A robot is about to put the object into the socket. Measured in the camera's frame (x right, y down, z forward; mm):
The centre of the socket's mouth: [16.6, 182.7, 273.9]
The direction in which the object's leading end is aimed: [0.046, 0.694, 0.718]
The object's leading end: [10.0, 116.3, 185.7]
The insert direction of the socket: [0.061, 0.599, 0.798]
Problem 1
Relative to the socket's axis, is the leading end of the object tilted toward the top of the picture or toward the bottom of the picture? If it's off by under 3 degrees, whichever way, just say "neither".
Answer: Down

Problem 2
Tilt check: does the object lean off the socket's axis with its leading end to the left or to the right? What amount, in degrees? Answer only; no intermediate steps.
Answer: 0.8 degrees left

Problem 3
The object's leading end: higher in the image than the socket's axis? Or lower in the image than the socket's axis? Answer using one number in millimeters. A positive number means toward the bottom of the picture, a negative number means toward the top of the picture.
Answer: -0.2

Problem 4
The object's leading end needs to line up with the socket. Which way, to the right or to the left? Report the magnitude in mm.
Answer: 0.2 mm left
